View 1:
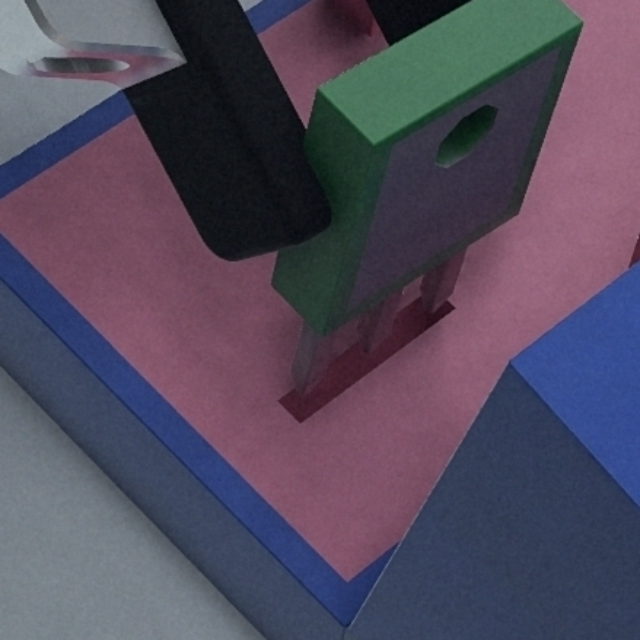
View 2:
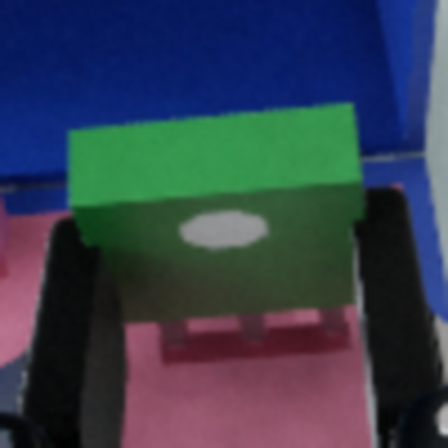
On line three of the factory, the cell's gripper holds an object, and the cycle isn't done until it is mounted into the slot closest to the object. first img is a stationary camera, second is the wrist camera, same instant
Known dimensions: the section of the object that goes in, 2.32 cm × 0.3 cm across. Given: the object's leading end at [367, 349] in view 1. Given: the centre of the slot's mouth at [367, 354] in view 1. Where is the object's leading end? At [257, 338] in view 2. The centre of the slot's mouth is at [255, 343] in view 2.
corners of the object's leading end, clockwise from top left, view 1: [292, 389], [430, 300], [440, 311], [302, 400]
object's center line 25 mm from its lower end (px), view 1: [404, 221]
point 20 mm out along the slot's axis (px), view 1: [385, 259]
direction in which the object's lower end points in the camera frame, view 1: [-0.25, 0.60, 0.76]
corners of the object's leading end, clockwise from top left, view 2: [173, 338], [340, 324], [342, 338], [174, 352]
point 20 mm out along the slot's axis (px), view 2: [254, 285]
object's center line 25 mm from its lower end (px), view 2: [238, 263]
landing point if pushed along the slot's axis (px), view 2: [257, 342]
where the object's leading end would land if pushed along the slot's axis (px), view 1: [366, 355]
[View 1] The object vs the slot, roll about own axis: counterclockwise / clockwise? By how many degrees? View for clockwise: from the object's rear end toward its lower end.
2° clockwise
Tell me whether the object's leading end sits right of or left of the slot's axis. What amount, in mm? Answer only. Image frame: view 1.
0.1 mm left
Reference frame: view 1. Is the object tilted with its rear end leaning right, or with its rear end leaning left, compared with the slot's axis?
right
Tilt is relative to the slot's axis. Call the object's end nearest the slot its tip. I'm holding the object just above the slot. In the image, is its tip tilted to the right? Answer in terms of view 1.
No
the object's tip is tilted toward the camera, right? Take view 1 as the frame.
yes
